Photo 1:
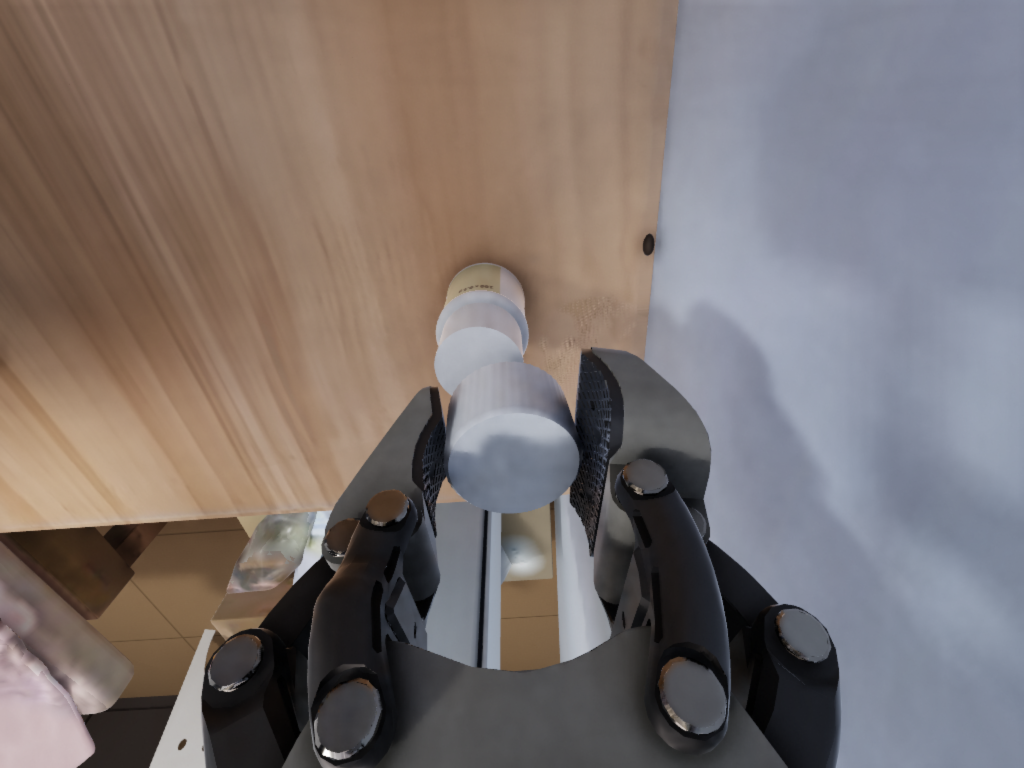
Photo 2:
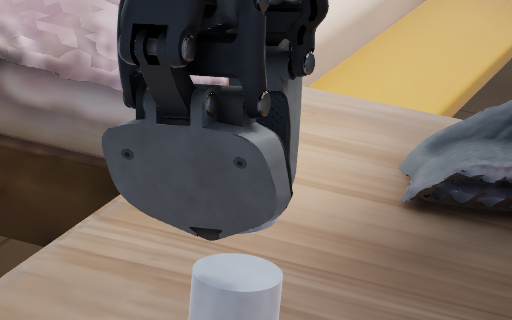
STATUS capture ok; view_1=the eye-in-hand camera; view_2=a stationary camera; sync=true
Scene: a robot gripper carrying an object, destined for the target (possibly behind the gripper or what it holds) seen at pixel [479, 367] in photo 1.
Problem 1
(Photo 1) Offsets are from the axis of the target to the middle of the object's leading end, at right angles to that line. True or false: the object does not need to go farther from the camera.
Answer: True
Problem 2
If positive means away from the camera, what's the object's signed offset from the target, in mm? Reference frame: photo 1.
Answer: +0.6 mm
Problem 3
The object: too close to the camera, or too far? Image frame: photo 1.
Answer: Too far
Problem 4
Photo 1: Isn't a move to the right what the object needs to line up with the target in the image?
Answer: No
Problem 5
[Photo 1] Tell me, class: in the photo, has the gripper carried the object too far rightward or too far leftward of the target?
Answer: It has carried it too far rightward.
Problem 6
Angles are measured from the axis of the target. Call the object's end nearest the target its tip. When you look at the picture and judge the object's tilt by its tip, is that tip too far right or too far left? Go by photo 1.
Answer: The tip is too far left.
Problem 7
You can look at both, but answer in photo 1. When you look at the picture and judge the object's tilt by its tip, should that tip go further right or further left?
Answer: The tip should go further right.
